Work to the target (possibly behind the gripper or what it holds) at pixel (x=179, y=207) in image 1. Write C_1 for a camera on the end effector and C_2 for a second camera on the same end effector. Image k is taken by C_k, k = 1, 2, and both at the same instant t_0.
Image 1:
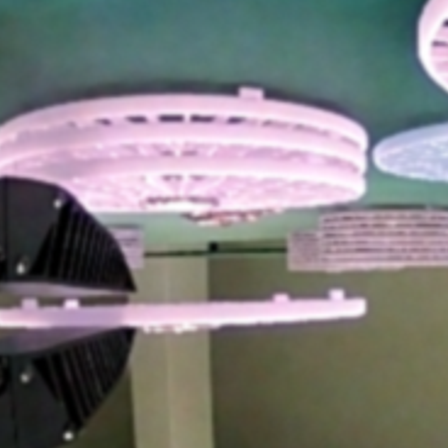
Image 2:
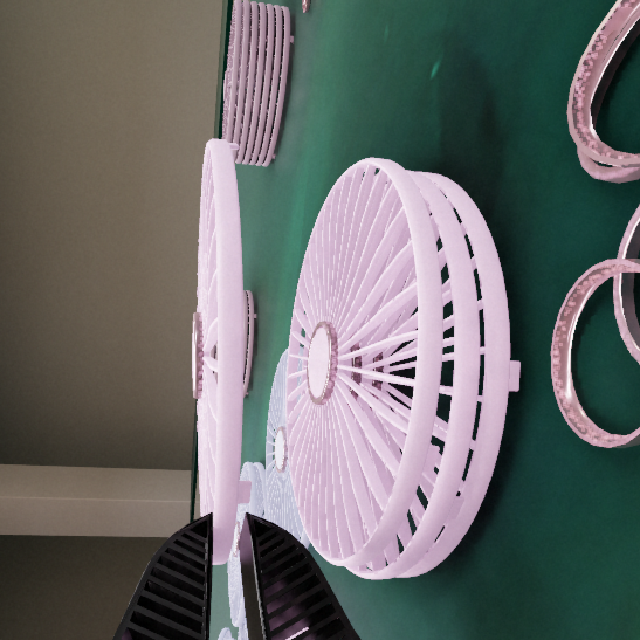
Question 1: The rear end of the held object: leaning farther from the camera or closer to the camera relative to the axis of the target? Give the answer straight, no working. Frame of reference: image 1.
closer
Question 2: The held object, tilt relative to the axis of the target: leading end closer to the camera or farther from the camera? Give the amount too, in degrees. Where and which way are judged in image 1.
farther, 3 deg
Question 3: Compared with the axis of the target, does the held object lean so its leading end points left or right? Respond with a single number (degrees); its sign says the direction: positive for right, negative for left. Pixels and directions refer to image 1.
0
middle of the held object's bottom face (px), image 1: [179, 296]
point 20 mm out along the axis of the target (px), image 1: [179, 259]
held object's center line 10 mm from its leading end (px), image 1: [180, 322]
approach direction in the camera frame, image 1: [-0.01, -1.00, -0.05]
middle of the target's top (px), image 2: [316, 362]
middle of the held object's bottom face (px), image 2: [226, 355]
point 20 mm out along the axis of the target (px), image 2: [264, 359]
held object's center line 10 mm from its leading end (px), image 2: [199, 355]
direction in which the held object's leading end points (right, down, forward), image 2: [0.99, 0.00, 0.13]
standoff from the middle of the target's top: 3.40 cm
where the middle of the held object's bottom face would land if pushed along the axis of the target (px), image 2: [316, 361]
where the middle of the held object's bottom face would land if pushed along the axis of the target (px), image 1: [178, 207]
